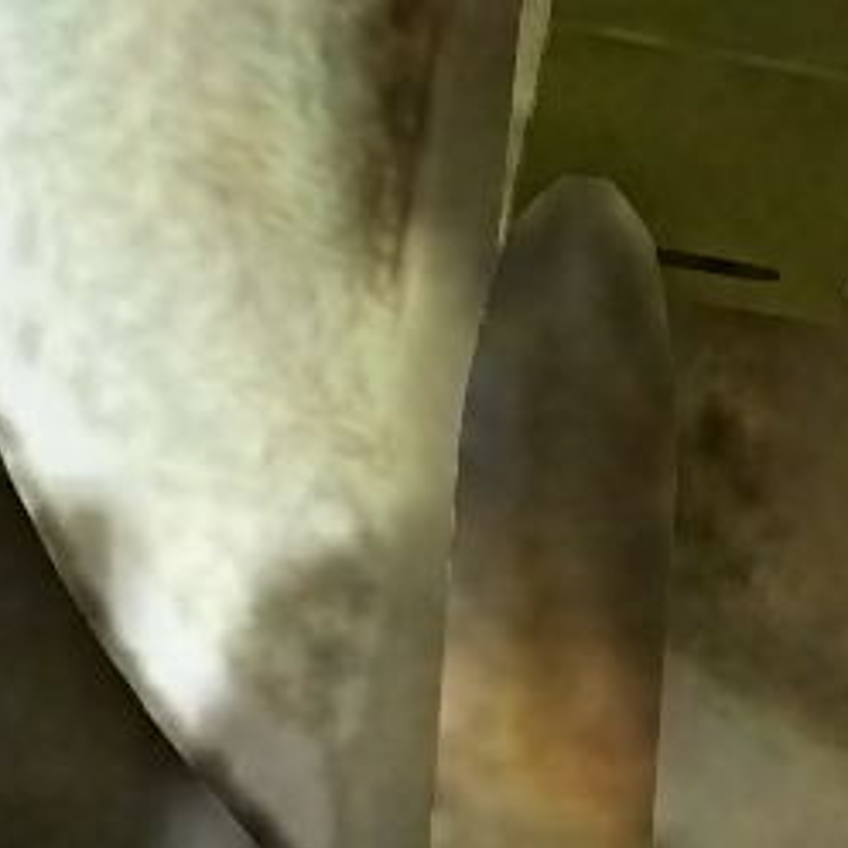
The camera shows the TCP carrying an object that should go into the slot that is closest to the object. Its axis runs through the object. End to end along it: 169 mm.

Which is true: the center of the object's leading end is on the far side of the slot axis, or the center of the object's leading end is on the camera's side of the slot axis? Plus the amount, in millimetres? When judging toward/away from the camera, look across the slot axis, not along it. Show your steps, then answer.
Leading end at [587, 177], slot at [681, 259]
Gap along the axis ≈ 10.8 mm
Pushed straight in, it lands at [595, 76]
Its miss has a component of 178.2 px towards the camera
Scale that way ≈ 8.54 px/mm
Offset = 178.2 / 8.54 = 20.9 mm
Answer: Camera's side, 20.9 mm
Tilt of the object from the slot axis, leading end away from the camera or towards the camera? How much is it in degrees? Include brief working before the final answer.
If it were straight, the object would be seen about 46° from end-on
It's seen about 68° from end-on
Its back end leans 68 - 46 = 22° away from the camera, so its leading end points towards the camera
Answer: Towards, 22°
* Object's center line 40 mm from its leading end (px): [548, 671]
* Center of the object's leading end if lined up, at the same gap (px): [675, 354]
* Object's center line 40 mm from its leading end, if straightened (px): [554, 602]
